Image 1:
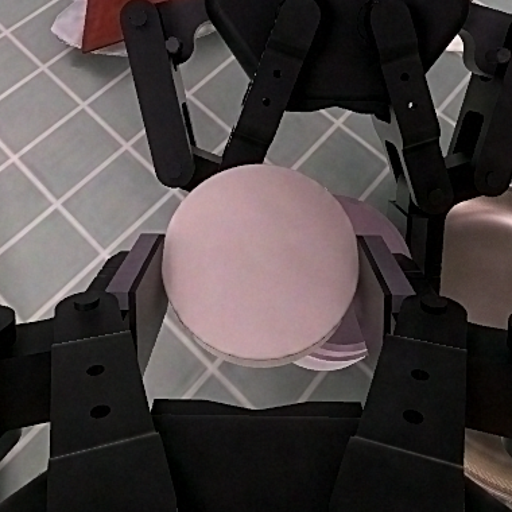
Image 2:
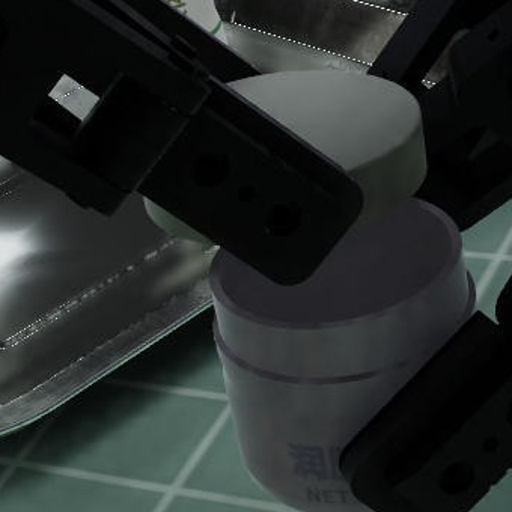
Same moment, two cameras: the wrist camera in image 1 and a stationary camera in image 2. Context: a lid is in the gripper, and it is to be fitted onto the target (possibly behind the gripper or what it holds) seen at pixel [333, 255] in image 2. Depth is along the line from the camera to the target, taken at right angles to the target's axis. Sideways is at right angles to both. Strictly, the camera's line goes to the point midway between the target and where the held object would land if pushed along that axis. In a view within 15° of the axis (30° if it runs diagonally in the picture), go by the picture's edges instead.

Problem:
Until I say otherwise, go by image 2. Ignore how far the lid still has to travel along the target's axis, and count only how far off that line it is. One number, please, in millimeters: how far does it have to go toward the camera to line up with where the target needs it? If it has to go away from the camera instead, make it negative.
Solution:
+22 mm
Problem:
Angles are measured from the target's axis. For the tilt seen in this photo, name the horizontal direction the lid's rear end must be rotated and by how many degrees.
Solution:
Left, 2.6°
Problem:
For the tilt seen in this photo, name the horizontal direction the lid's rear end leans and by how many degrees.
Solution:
Right, 2.6°
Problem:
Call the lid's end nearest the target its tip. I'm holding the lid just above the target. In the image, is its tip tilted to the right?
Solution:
No
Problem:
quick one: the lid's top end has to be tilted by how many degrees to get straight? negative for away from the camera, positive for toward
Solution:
+4.5°
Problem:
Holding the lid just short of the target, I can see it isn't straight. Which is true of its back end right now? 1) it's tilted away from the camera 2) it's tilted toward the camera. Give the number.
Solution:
1
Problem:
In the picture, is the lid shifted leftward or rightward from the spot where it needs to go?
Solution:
It's shifted leftward.
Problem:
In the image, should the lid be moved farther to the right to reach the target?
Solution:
Yes
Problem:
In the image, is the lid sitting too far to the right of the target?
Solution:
No
